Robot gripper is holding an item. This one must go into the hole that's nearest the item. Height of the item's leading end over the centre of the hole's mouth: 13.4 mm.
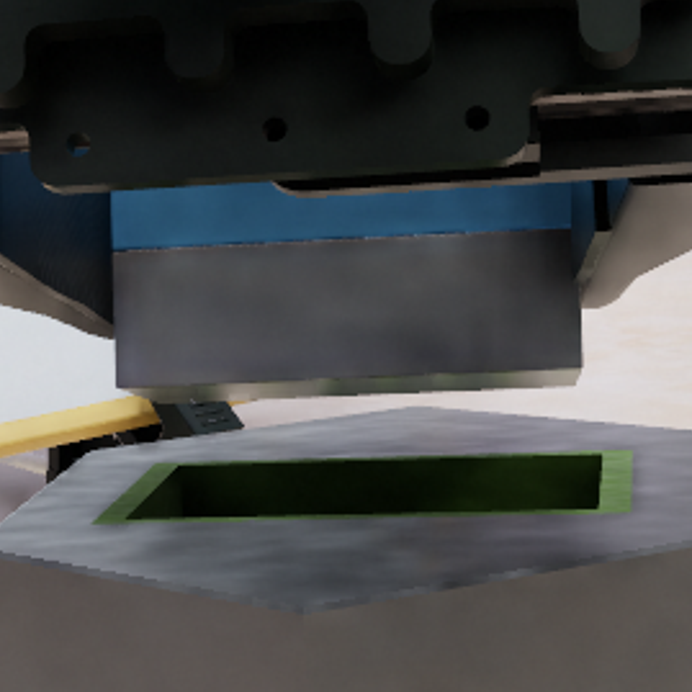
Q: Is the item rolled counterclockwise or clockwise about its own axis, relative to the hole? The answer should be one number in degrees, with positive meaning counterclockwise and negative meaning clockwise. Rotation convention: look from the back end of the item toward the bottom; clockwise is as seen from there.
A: 4.2
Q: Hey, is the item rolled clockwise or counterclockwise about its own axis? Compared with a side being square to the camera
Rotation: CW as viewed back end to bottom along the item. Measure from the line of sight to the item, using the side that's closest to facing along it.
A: Clockwise
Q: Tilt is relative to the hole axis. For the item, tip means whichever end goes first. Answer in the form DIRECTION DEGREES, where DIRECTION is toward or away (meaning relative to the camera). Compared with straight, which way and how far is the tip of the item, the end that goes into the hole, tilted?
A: toward 15.0
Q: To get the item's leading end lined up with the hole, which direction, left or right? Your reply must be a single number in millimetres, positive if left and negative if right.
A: -1
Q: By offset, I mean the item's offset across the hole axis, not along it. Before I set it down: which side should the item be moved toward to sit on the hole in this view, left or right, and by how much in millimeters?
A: Right, 1 millimeter
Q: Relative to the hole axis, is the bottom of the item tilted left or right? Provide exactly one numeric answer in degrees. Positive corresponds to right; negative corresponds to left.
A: -1.5
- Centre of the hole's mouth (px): [372, 485]
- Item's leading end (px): [355, 387]
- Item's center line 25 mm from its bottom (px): [349, 215]
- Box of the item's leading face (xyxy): [114, 368, 583, 404]
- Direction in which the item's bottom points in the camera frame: [0.03, 1.00, -0.08]
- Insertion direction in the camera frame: [0.07, 0.98, 0.18]
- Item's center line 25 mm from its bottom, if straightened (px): [344, 213]
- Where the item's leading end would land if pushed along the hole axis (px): [361, 478]
